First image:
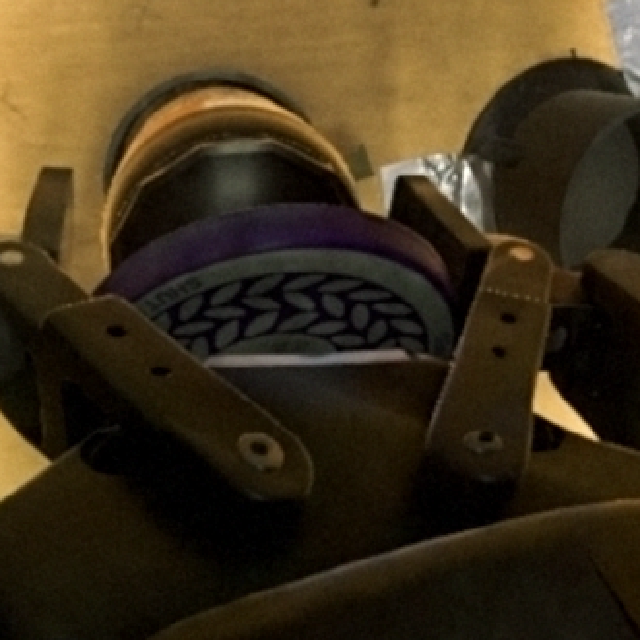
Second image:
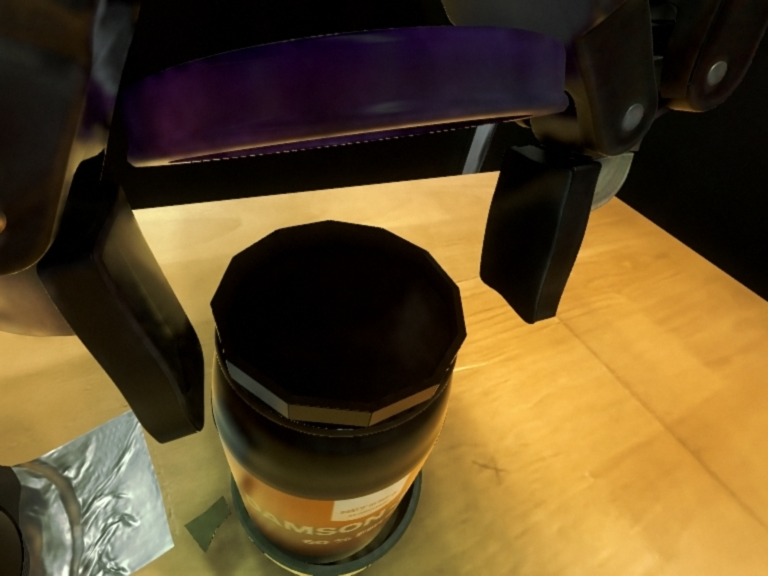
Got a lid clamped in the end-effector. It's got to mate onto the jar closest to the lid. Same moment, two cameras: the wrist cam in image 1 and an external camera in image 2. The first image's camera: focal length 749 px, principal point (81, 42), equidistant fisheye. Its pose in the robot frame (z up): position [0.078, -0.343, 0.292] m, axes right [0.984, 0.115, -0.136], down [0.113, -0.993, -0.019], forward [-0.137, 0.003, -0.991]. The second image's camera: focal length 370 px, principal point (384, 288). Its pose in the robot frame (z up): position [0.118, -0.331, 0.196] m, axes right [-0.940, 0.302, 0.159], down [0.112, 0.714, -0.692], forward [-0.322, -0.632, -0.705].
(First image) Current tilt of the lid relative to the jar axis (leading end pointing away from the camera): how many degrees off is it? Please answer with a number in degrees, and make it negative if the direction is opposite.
-29

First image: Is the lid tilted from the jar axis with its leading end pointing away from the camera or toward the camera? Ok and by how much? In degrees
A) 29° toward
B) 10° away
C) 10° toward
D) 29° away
A

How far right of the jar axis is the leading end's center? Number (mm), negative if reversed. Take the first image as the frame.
0.5

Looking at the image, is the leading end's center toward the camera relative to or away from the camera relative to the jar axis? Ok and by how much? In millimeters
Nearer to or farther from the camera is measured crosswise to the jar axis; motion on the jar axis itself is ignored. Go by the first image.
Away, 2.4 mm

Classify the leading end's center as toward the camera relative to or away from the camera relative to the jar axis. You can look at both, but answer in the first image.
Away
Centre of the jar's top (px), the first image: (244, 275)
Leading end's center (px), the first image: (265, 347)
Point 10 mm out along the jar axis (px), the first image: (247, 288)
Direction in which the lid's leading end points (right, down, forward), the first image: [0.05, -0.47, 0.88]
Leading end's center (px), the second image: (353, 140)
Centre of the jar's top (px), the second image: (345, 294)
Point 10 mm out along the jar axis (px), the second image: (349, 264)
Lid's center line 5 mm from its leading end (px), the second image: (348, 108)
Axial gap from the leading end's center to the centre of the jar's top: 37.5 mm
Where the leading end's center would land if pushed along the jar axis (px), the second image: (337, 289)
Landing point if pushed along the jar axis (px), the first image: (249, 284)

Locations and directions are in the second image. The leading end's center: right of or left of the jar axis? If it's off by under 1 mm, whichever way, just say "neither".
Left

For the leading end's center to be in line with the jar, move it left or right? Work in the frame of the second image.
Right

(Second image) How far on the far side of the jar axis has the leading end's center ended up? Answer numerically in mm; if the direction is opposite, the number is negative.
1.5

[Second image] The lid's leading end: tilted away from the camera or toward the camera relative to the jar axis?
Toward

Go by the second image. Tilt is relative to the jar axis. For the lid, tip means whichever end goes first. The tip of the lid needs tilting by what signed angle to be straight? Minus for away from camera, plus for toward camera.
-25°
